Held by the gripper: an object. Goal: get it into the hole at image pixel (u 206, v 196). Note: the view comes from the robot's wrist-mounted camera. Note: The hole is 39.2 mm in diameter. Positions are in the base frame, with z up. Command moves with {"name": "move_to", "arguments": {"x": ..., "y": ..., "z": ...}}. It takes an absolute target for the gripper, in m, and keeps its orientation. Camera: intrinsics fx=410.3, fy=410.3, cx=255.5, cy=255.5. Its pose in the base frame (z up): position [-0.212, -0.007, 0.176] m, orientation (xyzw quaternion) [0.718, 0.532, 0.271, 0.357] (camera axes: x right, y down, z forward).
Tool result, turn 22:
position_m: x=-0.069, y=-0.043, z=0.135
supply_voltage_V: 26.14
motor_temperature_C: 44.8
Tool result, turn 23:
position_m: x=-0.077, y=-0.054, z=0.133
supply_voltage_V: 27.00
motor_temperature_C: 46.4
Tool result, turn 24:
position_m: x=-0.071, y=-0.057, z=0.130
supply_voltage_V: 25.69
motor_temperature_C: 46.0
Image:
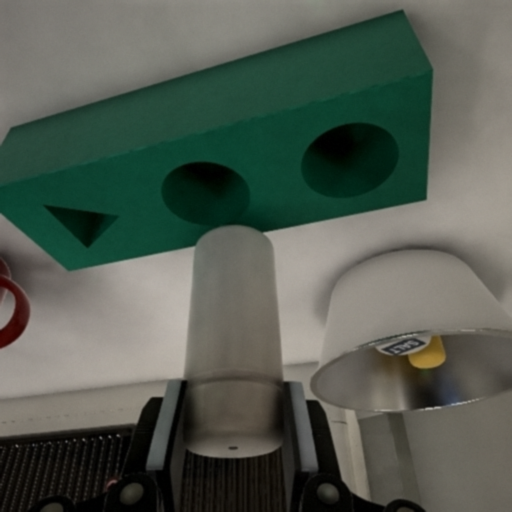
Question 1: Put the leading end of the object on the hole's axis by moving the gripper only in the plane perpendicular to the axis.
{"name": "move_to", "arguments": {"x": -0.095, "y": -0.062, "z": 0.130}}
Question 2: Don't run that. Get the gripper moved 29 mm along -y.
{"name": "move_to", "arguments": {"x": -0.071, "y": -0.086, "z": 0.130}}
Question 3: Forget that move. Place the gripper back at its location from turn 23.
{"name": "move_to", "arguments": {"x": -0.077, "y": -0.054, "z": 0.133}}
